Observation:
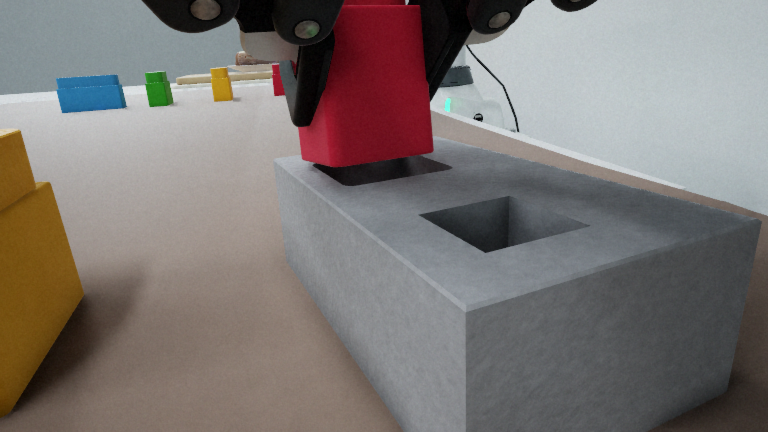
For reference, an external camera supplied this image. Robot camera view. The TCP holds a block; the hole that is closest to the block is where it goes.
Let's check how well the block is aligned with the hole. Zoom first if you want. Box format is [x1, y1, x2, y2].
[240, 0, 550, 310]
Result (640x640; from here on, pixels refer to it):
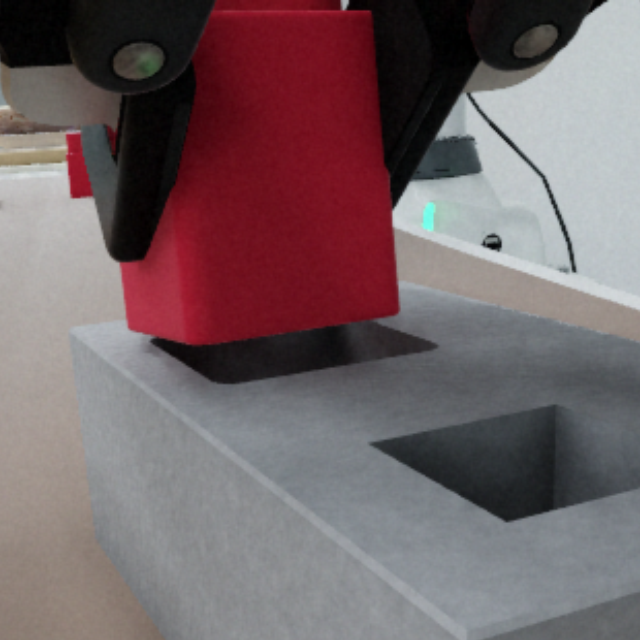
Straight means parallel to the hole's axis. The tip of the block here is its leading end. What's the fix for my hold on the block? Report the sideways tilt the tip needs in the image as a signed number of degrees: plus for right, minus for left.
-2°
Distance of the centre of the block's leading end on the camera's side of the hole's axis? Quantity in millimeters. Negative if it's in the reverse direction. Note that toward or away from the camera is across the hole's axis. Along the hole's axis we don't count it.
1.0
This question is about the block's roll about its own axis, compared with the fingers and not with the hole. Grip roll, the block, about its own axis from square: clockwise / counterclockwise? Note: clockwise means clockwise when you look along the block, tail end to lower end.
counterclockwise
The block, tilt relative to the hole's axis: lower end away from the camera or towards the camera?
towards
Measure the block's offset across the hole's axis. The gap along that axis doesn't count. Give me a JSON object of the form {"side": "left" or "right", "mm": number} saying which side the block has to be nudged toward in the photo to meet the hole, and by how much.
{"side": "right", "mm": 3.9}
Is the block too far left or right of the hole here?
left
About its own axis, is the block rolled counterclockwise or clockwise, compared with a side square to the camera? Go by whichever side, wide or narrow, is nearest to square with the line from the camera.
counterclockwise
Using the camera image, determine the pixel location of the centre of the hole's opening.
[287, 342]
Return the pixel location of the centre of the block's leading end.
[258, 322]
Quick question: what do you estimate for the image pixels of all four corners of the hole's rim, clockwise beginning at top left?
[144, 338], [338, 309], [448, 347], [220, 386]
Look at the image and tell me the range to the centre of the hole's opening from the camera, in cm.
14.5 cm
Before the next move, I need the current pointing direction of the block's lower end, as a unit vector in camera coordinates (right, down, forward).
[0.09, 0.97, 0.23]
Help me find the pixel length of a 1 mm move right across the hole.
7.0
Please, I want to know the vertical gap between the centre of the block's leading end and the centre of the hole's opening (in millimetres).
3.4 mm
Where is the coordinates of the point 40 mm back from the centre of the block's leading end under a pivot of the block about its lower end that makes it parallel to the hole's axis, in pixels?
[237, 16]
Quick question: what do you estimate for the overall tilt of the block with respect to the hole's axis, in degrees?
6 deg
